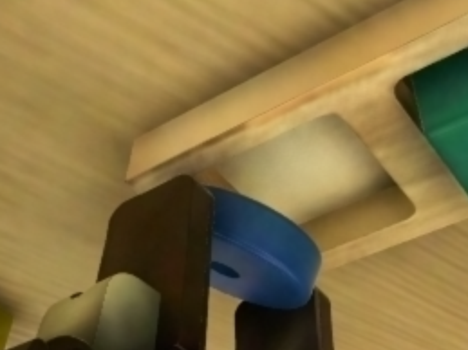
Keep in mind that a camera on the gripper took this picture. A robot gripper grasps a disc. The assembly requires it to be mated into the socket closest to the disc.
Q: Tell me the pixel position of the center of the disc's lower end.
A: (241,227)
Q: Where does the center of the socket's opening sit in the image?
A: (304,197)
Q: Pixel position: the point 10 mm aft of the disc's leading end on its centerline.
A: (223,268)
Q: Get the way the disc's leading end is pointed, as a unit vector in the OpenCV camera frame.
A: [0.37, -0.78, 0.50]
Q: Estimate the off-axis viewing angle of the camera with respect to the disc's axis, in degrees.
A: 70.6
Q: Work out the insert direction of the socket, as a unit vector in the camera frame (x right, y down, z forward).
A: [0.02, -0.65, 0.76]
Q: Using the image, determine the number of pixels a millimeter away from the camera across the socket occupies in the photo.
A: 2.9
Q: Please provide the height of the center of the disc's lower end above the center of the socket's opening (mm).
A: 8.9
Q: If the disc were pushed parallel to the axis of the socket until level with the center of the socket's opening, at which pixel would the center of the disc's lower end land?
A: (243,195)
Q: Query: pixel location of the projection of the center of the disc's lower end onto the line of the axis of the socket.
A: (306,229)
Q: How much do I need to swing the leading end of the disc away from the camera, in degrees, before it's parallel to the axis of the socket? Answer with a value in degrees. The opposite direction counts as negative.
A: 16.0
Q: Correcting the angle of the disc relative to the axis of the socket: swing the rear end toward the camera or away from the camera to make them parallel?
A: toward
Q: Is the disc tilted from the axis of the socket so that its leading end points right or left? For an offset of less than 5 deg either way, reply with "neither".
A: right
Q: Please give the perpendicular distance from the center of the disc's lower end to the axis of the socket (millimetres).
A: 14.0
